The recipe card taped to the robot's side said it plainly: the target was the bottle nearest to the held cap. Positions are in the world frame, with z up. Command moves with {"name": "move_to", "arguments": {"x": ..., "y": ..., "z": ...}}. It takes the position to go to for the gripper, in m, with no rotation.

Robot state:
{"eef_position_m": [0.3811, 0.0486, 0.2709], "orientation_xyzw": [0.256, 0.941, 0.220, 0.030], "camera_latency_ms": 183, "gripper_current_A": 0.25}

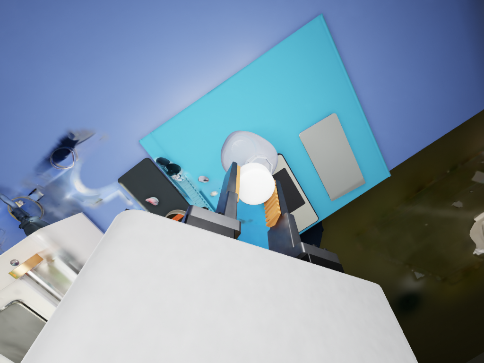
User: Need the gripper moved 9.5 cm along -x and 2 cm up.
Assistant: {"name": "move_to", "arguments": {"x": 0.2861, "y": 0.0486, "z": 0.2909}}

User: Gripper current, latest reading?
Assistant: 0.25 A
